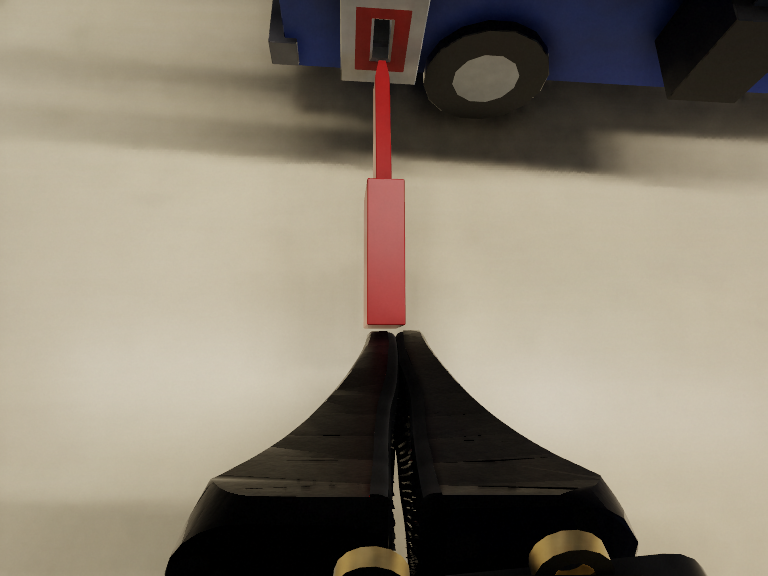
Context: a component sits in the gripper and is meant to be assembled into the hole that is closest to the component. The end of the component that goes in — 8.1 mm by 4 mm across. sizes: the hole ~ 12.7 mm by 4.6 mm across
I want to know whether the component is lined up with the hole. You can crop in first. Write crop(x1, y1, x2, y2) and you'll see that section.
crop(300, 0, 500, 200)
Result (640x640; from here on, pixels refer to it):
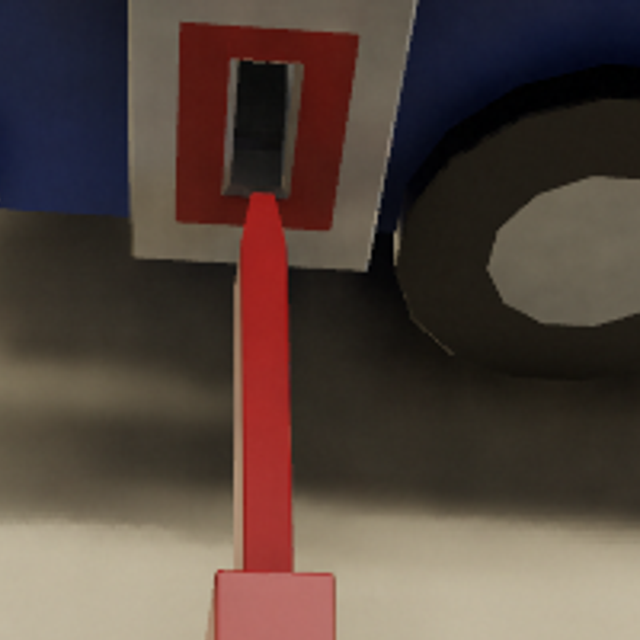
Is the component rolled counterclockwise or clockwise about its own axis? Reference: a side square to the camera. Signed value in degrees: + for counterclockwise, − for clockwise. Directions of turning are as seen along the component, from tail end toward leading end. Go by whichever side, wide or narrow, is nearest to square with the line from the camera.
-5
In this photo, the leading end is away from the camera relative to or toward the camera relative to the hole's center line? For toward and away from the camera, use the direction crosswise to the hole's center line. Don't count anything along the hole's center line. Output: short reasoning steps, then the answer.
Leading end at (260, 210), hole at (260, 132)
Gap along the axis ≈ 3.1 mm
Pushed straight in, it lands at (260, 181)
Its miss has a component of 49.0 px away from the camera
Scale that way ≈ 9.01 px/mm
Offset = 49.0 / 9.01 = 5.4 mm
So: away
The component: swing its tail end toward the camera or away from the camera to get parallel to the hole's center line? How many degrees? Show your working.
If it were straight, the component would be seen about 48° from end-on
It's seen about 59° from end-on
Its tail end leans 59 - 48 = 11° away from the camera, so its leading end points toward the camera
So: 11 degrees toward
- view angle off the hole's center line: 45 degrees
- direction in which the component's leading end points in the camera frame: [0.00, -0.99, 0.13]
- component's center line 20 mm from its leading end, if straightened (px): (256, 407)
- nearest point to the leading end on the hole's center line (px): (260, 162)
